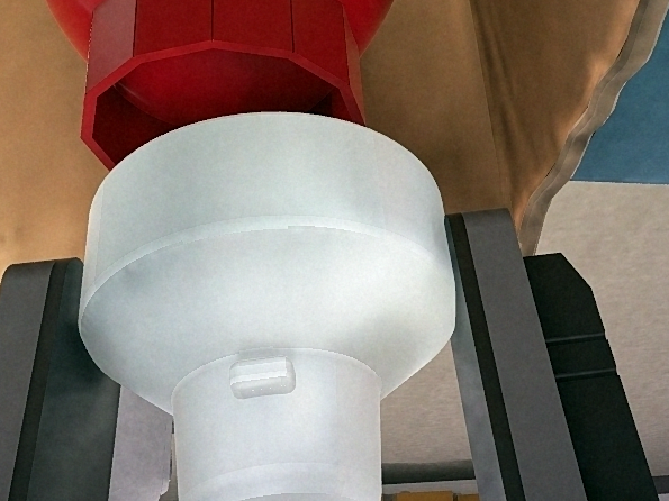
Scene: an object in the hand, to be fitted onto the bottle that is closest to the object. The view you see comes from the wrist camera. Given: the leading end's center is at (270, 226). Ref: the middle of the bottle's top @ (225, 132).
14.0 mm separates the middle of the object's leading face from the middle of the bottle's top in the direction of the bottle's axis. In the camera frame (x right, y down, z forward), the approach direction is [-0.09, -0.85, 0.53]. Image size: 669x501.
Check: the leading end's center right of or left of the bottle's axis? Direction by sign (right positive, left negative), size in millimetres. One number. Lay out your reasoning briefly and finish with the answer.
Leading end at (270, 226), bottle at (225, 132)
Gap along the axis ≈ 14.0 mm
Pushed straight on, it lands at (267, 130)
Its miss has a component of 42.2 px right
Scale that way ≈ 7.94 px/mm
Offset = 42.2 / 7.94 = 5.3 mm
Answer: 5.3

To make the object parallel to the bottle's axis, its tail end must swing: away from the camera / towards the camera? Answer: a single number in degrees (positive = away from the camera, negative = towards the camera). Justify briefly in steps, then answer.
If it were straight, the object would be seen about 61° from end-on
It's seen about 54° from end-on
Its tail end leans 61 - 54 = 7° towards the camera, so its leading end points away from the camera
Answer: 7

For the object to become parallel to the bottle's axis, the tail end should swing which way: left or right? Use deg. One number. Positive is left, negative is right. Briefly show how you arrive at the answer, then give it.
Leading end at (270, 226)
30 mm back along its center line: (280, 470)
If it were straight, that would be at (278, 481)
The difference has a component of 1.5 px right
At about 9.94 px/mm, that's 1.5 / 9.94 = 0.2 mm
Its tail end leans asin(0.2 / 30) = 0° that way
Answer: 0

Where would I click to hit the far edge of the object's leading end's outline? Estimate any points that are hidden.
(269, 314)

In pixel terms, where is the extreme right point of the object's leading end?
(440, 221)

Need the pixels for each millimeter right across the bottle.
8.0

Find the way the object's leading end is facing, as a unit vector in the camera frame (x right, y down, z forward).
[-0.11, -0.78, 0.61]

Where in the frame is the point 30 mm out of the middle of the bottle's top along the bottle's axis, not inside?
(225, 355)

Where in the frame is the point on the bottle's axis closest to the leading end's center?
(225, 228)
